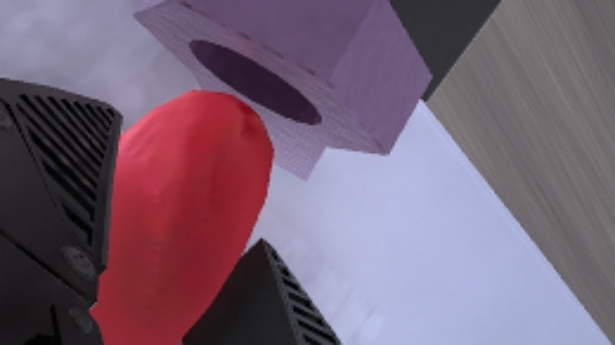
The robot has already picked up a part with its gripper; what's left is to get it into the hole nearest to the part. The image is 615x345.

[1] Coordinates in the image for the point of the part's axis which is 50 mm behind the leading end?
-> (105, 290)
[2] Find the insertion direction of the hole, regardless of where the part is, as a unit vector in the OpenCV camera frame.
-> [0.52, -0.84, 0.17]
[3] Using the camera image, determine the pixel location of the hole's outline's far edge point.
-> (246, 97)
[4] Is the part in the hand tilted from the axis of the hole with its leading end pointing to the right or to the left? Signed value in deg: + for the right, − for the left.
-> 6
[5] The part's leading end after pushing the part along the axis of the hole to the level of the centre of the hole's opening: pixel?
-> (257, 85)
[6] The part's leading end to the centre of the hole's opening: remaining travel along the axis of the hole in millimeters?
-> 5.8 mm
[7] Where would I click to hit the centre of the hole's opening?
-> (254, 83)
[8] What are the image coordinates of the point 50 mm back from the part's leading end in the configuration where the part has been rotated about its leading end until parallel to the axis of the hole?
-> (124, 303)
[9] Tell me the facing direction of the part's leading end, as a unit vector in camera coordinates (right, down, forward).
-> [0.59, -0.78, 0.22]
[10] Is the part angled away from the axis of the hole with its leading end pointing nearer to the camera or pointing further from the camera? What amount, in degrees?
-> Further, 3°
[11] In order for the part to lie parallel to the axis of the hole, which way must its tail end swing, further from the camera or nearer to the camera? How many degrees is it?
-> Further, 3°
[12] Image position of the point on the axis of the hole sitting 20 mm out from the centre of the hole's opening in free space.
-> (208, 159)
